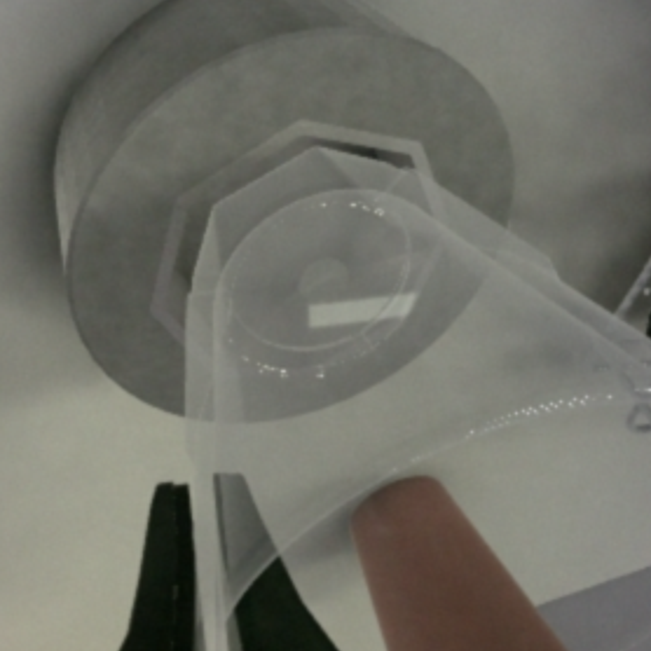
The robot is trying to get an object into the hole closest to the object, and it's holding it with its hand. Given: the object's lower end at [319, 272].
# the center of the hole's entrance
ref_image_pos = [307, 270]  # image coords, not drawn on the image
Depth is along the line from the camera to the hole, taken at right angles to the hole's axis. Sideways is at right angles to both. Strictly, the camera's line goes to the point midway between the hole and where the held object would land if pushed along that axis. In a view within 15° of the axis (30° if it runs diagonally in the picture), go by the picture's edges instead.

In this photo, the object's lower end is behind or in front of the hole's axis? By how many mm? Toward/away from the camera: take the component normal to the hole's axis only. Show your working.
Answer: Leading end at [319, 272], hole at [307, 270]
Gap along the axis ≈ 11.0 mm
Pushed straight in, it lands at [304, 247]
Its miss has a component of 20.8 px toward the viewer
Scale that way ≈ 2.82 px/mm
Offset = 20.8 / 2.82 = 7.4 mm
So: 7.4 mm in front

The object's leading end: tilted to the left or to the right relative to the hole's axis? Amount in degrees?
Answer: 2° right

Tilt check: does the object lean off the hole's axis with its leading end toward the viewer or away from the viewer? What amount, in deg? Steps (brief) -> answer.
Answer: If it were straight, the object would be seen about 43° from end-on
It's seen about 37° from end-on
Its back end leans 43 - 37 = 6° toward the viewer, so its leading end points away from the viewer
So: 6° away

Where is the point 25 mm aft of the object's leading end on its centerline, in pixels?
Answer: [351, 334]

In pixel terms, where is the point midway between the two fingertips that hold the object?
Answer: [207, 547]

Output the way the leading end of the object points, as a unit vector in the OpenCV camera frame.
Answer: [-0.22, -0.59, 0.77]

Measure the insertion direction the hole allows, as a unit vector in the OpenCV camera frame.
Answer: [-0.30, -0.64, 0.71]

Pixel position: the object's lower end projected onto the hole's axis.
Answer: [322, 295]

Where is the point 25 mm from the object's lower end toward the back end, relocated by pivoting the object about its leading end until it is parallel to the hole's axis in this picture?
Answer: [359, 339]

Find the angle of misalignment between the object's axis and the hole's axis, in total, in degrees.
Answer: 6
